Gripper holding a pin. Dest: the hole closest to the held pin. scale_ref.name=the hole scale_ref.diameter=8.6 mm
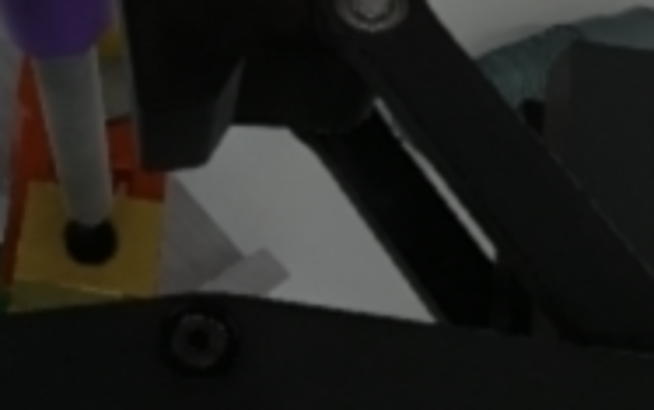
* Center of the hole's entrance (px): x=90, y=239
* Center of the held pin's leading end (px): x=90, y=212
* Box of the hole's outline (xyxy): [65, 215, 115, 263]
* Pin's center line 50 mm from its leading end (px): x=58, y=25
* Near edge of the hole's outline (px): x=82, y=262
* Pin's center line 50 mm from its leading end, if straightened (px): x=144, y=51
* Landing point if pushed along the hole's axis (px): x=88, y=220

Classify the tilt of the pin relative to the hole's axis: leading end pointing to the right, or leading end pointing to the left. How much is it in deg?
Right, 12°

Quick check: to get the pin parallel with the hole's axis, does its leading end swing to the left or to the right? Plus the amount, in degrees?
Left, 12°

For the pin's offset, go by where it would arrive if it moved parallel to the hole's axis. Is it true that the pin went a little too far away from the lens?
Yes

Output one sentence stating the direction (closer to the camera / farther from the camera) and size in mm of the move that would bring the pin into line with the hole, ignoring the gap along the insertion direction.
Move it 3.2 mm closer to the camera.

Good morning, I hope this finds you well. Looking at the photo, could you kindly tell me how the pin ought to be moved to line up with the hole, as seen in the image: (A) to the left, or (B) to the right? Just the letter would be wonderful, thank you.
B

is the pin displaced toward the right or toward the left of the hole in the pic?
toward the left
